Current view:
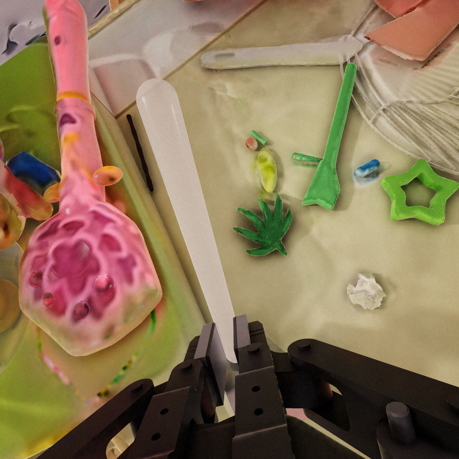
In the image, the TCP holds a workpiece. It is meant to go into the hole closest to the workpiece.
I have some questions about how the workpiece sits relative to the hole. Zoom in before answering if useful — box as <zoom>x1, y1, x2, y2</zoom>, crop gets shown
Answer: <zoom>170, 280, 290, 400</zoom>
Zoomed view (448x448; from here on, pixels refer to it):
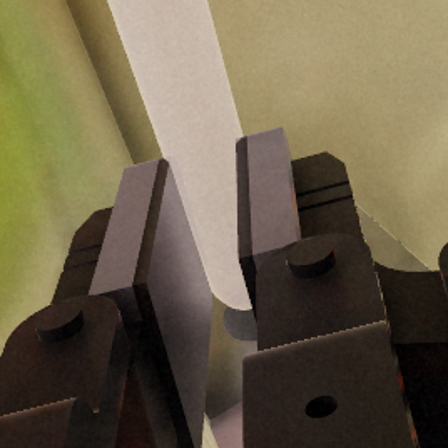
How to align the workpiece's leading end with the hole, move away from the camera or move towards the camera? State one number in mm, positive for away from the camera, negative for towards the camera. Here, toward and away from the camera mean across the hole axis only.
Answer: +0.5
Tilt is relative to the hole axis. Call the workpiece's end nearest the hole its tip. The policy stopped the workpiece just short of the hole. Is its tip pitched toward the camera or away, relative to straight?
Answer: Its tip is pitched toward the camera.
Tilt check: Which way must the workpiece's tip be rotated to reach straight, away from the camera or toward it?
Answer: The tip must be rotated 2° away from the camera.
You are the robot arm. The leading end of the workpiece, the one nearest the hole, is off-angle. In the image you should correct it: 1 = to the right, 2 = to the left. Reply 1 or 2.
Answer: 1
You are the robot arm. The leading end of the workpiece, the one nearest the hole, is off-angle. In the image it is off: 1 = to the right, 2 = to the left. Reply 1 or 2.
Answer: 2
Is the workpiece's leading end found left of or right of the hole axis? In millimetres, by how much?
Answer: Left, 1.8 mm
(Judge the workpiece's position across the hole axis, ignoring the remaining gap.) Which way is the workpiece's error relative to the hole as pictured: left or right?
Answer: Left
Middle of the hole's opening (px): (267,306)
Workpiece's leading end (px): (252,301)
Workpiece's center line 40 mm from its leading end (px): (172,41)
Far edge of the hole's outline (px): (257,280)
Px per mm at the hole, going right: 7.1
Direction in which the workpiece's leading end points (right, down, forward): [0.28, 0.95, 0.15]
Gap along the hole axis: 2.0 mm
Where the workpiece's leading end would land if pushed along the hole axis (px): (256,313)
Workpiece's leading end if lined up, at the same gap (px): (263,294)
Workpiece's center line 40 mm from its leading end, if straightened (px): (156,51)
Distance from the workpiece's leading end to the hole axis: 1.8 mm
